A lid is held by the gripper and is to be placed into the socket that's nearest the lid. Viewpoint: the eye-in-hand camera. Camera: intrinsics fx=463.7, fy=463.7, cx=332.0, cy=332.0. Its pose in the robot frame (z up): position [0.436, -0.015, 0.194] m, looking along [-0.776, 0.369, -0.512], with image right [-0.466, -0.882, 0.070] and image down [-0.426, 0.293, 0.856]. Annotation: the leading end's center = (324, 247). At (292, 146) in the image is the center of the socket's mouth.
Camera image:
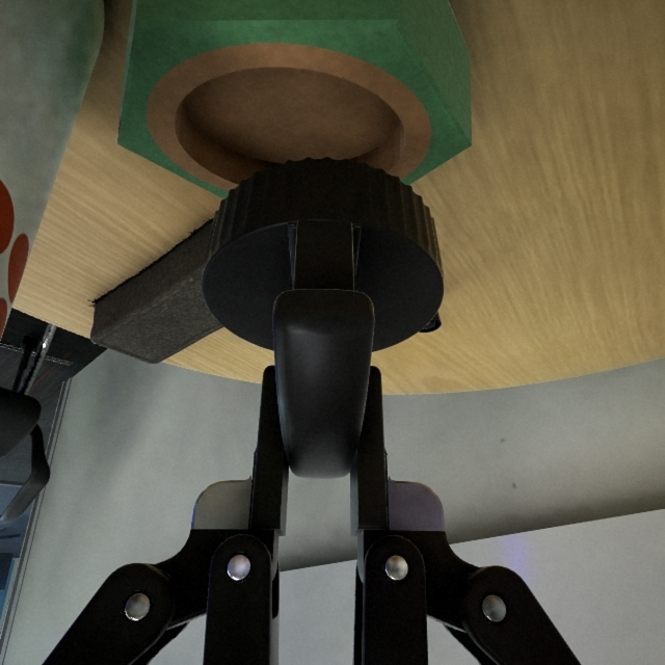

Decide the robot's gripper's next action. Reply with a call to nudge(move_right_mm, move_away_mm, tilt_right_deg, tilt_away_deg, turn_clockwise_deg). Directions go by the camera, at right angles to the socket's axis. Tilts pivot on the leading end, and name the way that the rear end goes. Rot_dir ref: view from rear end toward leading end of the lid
nudge(-10.9, -2.4, 0, 22, 0)
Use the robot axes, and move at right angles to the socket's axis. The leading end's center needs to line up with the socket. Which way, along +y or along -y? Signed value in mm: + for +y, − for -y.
8
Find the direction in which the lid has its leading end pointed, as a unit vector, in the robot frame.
[-0.03, -0.07, -1.00]
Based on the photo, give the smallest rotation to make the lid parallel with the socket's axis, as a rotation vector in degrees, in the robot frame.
[-11, -19, 2]
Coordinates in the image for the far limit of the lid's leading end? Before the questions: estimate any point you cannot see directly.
(319, 308)
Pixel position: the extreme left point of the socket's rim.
(177, 140)
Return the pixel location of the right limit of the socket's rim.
(403, 152)
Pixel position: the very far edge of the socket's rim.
(294, 195)
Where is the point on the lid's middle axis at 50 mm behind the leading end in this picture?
(321, 398)
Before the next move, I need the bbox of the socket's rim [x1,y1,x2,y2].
[174, 67, 405, 195]
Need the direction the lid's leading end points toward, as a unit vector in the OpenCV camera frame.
[0.00, -0.86, 0.50]
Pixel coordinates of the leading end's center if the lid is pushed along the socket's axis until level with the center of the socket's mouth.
(326, 152)
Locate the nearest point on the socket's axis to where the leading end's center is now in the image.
(288, 243)
